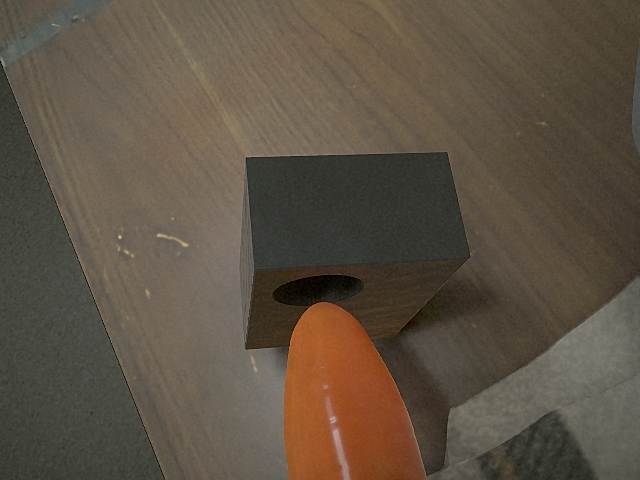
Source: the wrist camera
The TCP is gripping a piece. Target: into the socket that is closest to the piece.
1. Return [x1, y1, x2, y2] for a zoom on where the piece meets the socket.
[110, 160, 420, 470]
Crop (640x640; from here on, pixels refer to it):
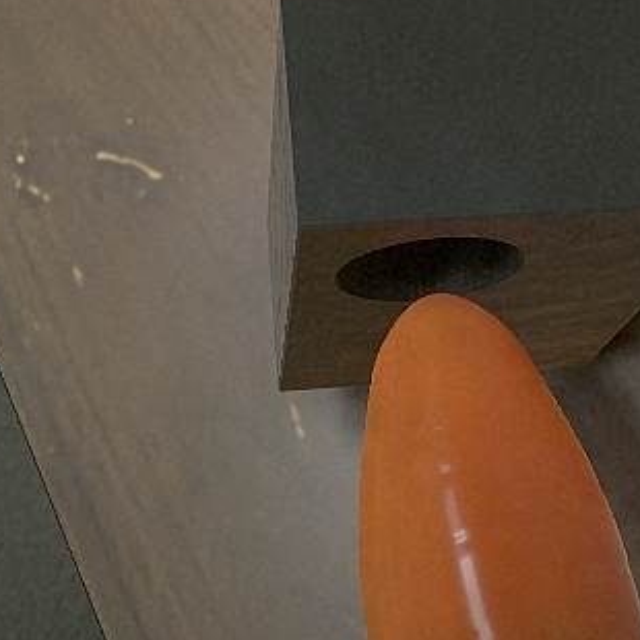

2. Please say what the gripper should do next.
Swing the piece's back end 5 deg left, pivoting on its leading end. Move the piece 4.8 mm farther from the camera. Then guide it straight in.
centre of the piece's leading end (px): (432, 296)
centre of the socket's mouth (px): (429, 271)
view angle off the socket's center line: 72 deg
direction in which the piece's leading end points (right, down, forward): [-0.20, -0.90, 0.39]
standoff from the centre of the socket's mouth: 5.7 mm
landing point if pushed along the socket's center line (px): (428, 261)
